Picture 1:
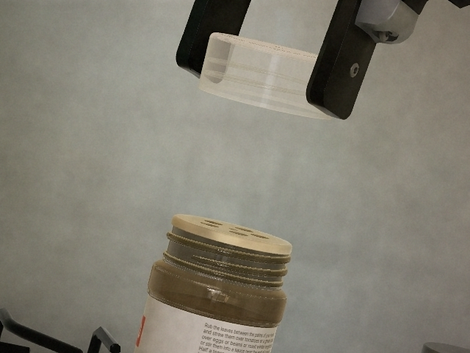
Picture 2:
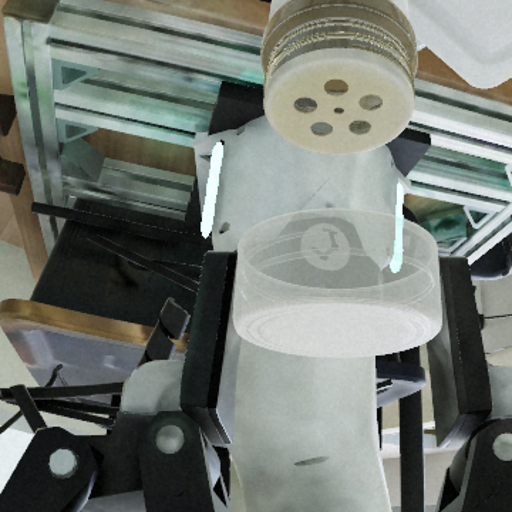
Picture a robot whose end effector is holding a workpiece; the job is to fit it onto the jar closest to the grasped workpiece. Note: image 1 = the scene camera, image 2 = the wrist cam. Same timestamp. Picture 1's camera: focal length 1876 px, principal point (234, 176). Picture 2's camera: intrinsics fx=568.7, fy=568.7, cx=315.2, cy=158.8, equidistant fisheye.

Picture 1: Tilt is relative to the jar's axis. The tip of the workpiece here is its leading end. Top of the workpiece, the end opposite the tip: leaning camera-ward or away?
Camera-ward
